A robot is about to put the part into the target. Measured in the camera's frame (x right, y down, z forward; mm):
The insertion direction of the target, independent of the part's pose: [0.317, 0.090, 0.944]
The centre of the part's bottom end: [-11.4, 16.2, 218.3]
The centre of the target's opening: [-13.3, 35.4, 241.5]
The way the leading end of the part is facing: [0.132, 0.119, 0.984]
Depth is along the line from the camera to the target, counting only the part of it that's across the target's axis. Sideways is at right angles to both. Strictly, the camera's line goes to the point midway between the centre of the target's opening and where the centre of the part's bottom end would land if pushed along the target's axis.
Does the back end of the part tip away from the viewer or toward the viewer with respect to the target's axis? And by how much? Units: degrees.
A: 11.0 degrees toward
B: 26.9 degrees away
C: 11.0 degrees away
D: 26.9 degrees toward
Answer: A

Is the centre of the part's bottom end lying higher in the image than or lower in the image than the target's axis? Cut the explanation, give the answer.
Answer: Higher

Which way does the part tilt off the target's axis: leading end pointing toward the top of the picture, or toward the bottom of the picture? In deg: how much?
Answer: Down, 1.0 degrees

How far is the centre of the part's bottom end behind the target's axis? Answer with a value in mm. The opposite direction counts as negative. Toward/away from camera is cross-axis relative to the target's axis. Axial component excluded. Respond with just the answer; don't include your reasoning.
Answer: -10.5
